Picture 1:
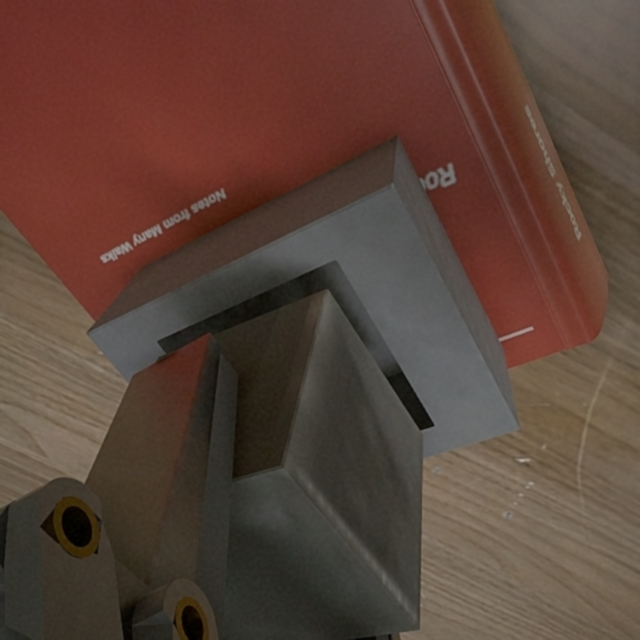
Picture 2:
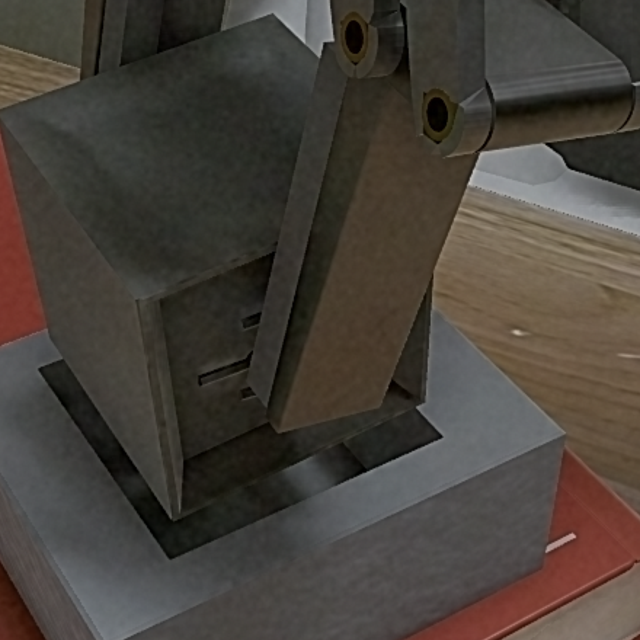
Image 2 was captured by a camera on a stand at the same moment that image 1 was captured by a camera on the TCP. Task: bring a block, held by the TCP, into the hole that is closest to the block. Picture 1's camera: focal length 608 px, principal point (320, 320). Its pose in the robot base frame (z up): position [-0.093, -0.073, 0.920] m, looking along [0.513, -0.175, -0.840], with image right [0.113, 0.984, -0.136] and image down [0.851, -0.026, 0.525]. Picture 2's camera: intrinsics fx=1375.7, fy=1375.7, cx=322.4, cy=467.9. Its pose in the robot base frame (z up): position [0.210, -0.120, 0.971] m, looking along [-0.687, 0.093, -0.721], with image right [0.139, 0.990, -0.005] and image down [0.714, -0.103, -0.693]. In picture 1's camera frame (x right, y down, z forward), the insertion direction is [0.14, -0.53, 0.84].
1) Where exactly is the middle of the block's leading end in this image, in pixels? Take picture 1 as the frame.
(292, 396)
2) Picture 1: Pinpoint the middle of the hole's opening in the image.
(296, 383)
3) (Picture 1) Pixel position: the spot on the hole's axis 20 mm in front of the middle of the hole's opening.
(283, 431)
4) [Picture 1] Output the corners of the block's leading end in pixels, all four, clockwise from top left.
(157, 356), (327, 287), (423, 436), (265, 479)
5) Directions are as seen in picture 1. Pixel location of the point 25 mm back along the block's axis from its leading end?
(273, 468)
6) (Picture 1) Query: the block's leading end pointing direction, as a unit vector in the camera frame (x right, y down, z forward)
[0.15, -0.59, 0.79]
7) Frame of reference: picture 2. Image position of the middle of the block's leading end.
(233, 369)
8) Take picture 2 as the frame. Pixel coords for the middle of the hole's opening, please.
(235, 402)
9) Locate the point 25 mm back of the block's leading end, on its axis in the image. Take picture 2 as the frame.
(224, 273)
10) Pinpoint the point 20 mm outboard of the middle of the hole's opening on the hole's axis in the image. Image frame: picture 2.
(229, 324)
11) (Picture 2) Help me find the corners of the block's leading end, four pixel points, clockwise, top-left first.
(48, 336), (283, 240), (426, 402), (173, 522)
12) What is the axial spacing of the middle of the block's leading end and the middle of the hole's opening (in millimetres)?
7.5
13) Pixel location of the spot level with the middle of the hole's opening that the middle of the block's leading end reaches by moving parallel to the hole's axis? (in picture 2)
(235, 397)
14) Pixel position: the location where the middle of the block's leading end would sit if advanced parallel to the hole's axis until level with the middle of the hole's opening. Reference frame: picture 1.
(296, 380)
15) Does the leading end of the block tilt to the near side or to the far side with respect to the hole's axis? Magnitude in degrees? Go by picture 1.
5 degrees to the near side
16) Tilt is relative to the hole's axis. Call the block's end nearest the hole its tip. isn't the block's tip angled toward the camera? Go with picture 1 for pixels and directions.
yes
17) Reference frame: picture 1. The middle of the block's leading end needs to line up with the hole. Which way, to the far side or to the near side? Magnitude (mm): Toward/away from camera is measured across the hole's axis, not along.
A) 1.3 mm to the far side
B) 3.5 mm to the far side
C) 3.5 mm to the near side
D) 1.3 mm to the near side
A
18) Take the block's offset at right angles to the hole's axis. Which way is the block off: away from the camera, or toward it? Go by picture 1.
toward
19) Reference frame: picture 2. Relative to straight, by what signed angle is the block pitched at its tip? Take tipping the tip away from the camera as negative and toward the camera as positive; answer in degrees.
-5°
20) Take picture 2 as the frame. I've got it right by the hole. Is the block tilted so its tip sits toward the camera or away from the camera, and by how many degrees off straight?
Tip away from the camera, 5°
